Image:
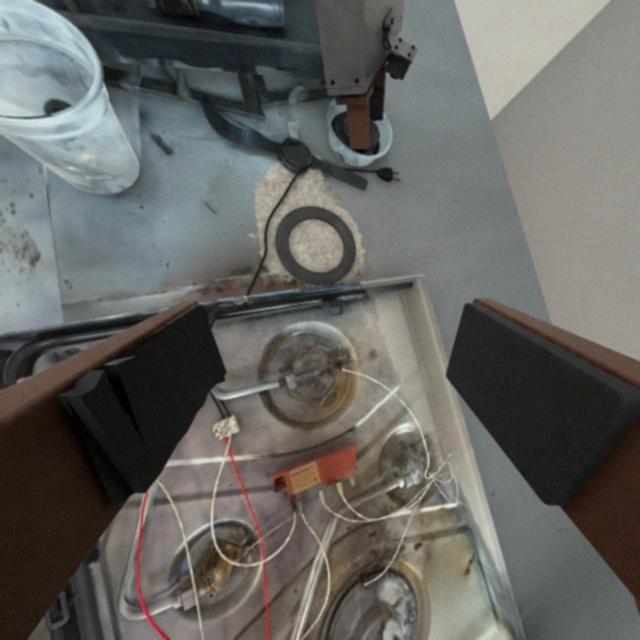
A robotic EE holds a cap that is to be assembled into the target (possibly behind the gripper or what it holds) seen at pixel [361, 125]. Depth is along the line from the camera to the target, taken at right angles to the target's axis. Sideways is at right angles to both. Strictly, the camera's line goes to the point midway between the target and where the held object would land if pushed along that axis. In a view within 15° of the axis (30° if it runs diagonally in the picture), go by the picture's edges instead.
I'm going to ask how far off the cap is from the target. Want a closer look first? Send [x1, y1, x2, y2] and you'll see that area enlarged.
[300, 60, 450, 210]
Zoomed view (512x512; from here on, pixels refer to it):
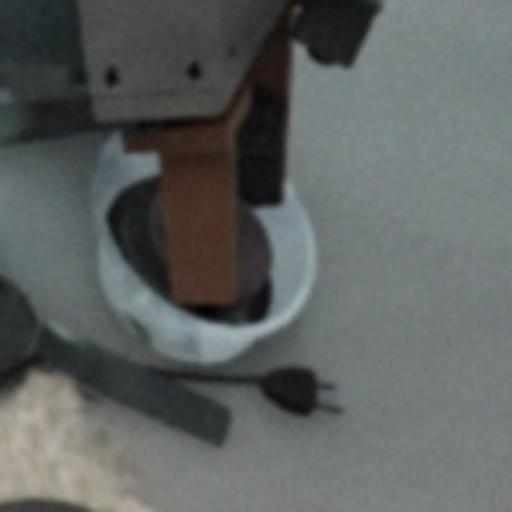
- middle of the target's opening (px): (209, 223)
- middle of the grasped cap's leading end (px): (209, 244)
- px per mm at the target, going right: 2.2
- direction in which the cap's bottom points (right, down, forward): [-0.28, 0.19, 0.94]
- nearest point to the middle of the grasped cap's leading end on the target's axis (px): (221, 195)
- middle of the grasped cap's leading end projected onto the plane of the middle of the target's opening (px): (197, 271)

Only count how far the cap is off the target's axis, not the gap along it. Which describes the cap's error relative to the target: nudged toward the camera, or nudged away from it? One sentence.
It's nudged toward the camera.
